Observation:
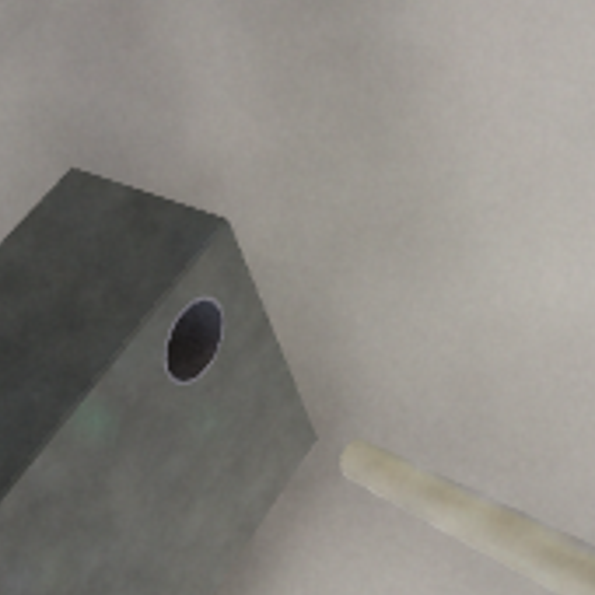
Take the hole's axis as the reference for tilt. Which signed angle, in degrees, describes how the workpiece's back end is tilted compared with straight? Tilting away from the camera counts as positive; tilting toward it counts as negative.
-7°
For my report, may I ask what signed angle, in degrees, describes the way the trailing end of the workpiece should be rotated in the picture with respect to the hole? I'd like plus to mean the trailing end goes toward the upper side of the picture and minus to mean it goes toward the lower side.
+2°
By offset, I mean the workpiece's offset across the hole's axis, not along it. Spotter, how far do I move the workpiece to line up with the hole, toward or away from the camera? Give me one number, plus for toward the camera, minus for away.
-6 mm
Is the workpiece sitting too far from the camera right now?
No
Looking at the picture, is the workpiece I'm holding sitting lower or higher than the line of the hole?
lower
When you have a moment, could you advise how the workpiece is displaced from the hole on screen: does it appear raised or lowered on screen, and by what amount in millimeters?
Lowered, 4 mm
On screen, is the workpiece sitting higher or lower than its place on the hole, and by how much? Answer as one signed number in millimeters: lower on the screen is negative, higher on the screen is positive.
-4 mm
